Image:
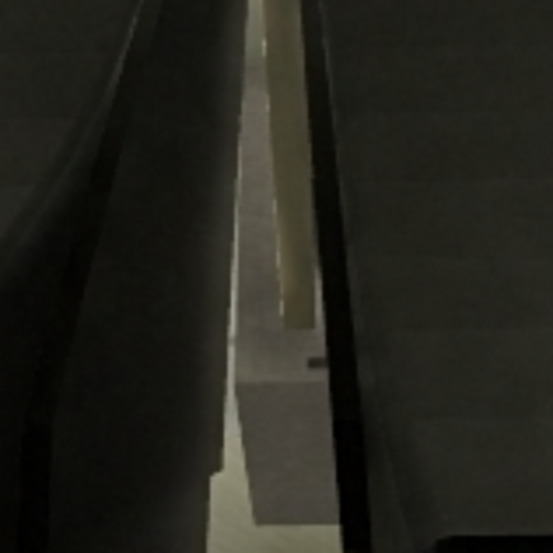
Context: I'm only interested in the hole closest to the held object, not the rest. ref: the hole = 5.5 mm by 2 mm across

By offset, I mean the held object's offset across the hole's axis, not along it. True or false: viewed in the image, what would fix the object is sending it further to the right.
True

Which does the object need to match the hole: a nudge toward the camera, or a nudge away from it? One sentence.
It needs a nudge toward the camera.

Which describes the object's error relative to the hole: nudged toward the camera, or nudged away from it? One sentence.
It's nudged away from the camera.
